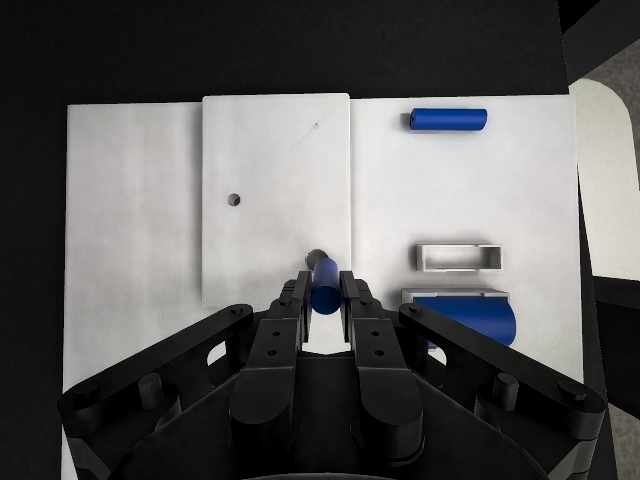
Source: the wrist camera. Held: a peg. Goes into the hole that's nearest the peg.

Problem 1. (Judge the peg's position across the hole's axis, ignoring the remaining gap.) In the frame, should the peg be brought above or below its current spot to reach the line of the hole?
Above
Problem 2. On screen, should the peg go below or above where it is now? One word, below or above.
above
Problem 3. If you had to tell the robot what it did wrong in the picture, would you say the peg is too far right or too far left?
I'd say it's too far right.
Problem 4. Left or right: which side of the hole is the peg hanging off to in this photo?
right
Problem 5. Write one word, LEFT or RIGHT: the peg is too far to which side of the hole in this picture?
RIGHT
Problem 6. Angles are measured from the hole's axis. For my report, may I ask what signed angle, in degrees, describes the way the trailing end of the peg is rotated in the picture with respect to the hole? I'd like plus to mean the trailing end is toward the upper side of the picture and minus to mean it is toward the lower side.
-15°
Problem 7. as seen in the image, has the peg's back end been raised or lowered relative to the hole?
it's been lowered.
